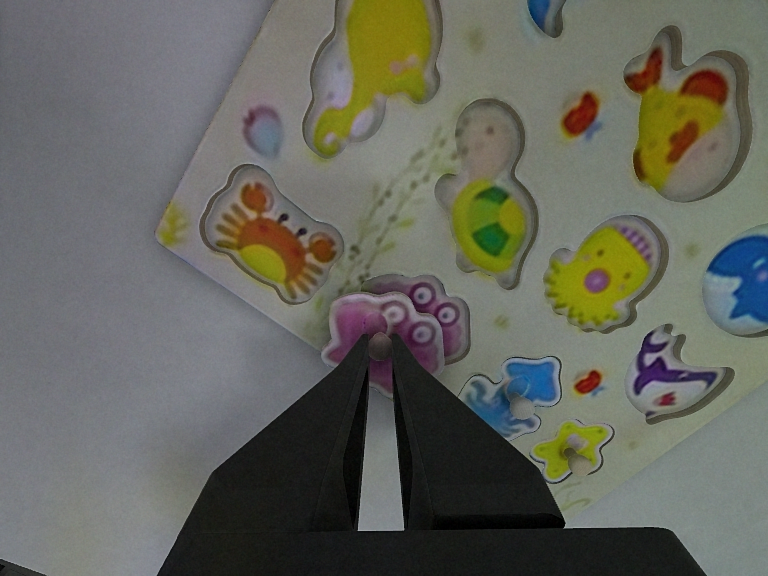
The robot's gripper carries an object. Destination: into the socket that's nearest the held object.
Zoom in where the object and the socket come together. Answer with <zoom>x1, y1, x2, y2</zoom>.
<zoom>190, 220, 510, 540</zoom>
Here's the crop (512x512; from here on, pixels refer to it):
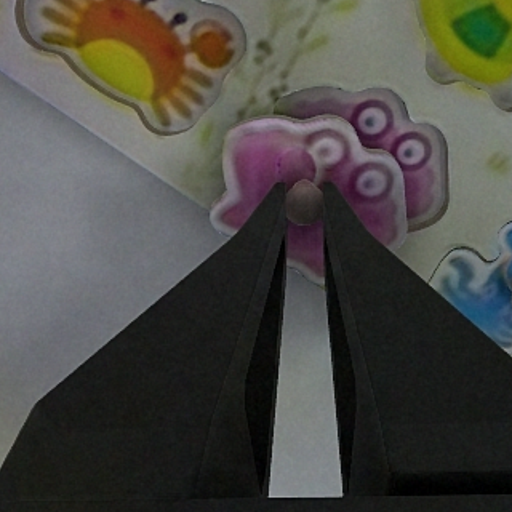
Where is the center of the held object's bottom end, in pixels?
x=310, y=194
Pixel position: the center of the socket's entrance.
x=357, y=169
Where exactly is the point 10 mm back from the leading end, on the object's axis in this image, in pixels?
x=311, y=211
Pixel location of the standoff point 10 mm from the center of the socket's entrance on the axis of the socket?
x=362, y=184
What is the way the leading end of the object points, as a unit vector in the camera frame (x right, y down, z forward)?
[-0.03, -0.29, 0.96]
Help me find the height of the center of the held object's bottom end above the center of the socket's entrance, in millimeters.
3
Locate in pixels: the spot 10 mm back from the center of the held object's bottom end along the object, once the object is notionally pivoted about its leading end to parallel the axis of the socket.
x=311, y=212
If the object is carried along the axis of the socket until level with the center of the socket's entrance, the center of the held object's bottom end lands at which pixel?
x=310, y=189
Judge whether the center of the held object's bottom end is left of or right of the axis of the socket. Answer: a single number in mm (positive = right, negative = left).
-16
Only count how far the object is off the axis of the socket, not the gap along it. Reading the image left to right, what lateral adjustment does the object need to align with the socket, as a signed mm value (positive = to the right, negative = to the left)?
+16 mm
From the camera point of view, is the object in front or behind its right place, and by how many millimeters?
Behind, 4 mm
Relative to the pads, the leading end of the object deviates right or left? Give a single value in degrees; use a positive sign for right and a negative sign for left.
-1
